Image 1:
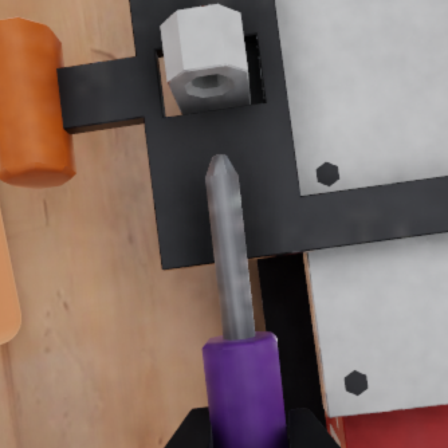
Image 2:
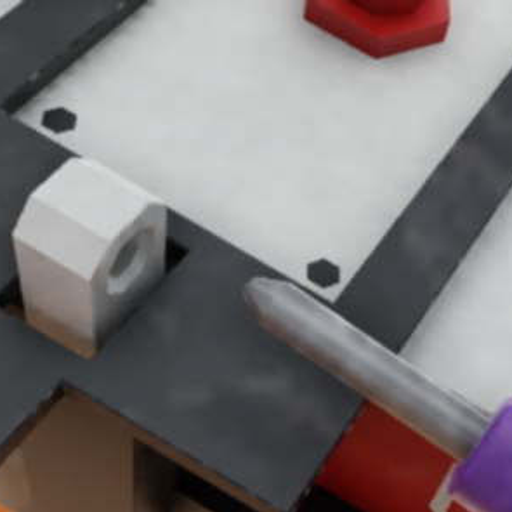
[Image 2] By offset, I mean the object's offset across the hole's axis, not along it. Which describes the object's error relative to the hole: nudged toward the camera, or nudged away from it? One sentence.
It's nudged toward the camera.

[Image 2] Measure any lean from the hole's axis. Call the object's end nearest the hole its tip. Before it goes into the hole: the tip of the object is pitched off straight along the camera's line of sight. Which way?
Toward the lens

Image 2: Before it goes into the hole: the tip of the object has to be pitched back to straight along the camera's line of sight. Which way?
Away from the lens

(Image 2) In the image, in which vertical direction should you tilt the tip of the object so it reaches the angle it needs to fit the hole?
Down

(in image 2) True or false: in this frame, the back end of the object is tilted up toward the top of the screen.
False

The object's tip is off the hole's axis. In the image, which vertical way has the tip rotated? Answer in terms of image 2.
Up

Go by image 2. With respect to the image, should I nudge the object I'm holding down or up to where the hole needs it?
down

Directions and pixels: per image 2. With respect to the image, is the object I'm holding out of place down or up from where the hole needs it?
up

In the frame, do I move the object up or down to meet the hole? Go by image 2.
down
